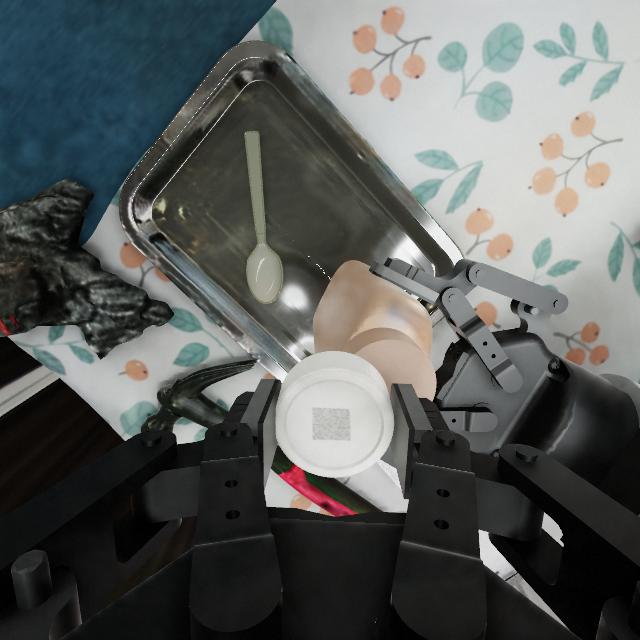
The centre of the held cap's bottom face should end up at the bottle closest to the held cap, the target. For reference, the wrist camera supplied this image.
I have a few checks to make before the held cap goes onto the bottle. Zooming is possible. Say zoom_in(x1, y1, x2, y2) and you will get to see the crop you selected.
zoom_in(180, 190, 520, 530)
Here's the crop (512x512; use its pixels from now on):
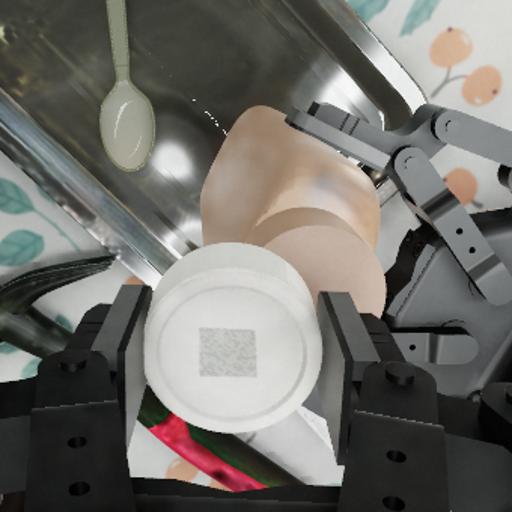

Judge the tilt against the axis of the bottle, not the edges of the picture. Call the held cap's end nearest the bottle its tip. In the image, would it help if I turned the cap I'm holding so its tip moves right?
No

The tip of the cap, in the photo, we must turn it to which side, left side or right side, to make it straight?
left

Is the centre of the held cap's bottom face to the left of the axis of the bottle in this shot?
yes

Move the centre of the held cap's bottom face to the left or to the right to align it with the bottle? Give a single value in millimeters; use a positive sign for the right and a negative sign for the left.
+21.6

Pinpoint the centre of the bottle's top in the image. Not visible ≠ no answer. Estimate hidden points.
(314, 295)

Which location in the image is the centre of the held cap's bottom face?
(231, 320)

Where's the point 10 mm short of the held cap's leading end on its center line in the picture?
(231, 339)

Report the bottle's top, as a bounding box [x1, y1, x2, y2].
[242, 225, 386, 361]

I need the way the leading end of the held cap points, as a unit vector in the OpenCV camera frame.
[0.03, -0.25, 0.97]

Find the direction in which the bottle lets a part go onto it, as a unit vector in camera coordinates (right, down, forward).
[-0.03, -0.23, 0.97]

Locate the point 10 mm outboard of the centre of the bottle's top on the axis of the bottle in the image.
(321, 311)

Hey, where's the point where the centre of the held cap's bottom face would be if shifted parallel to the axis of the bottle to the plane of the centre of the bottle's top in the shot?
(230, 315)
